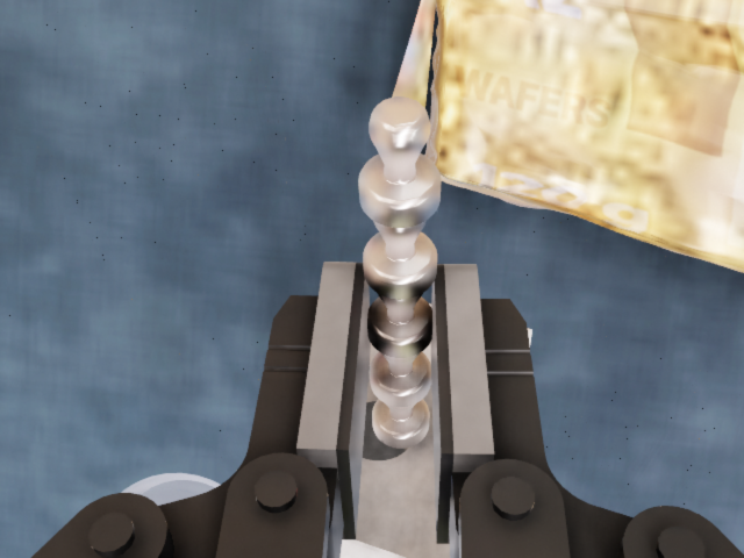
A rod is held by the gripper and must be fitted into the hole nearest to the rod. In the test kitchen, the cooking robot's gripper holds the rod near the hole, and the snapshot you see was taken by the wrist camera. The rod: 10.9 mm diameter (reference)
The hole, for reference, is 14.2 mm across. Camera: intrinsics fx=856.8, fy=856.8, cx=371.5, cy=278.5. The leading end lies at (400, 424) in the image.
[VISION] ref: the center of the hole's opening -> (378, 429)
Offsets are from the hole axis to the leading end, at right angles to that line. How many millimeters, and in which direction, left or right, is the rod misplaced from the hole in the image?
4.3 mm, right
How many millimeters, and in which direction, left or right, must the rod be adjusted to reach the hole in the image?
4.3 mm, left
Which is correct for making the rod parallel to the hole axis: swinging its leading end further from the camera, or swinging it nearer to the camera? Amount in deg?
Nearer, 8.2°
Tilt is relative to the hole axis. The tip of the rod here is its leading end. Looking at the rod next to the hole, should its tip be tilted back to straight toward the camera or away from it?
Its tip should be tilted back toward the camera.
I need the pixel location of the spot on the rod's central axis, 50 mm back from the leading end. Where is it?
(400, 260)
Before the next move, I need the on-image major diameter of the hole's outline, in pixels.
73 px
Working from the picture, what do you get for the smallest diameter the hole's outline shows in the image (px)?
59 px
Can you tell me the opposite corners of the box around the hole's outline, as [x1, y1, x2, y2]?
[342, 401, 415, 460]
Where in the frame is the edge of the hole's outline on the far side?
(378, 400)
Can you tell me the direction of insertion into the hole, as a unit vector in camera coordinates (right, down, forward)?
[0.03, 0.72, 0.69]
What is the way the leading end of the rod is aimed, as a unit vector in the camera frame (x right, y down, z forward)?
[0.03, 0.62, 0.79]
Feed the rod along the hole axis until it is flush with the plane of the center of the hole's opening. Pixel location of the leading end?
(400, 429)
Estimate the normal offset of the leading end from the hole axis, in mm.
4.3 mm
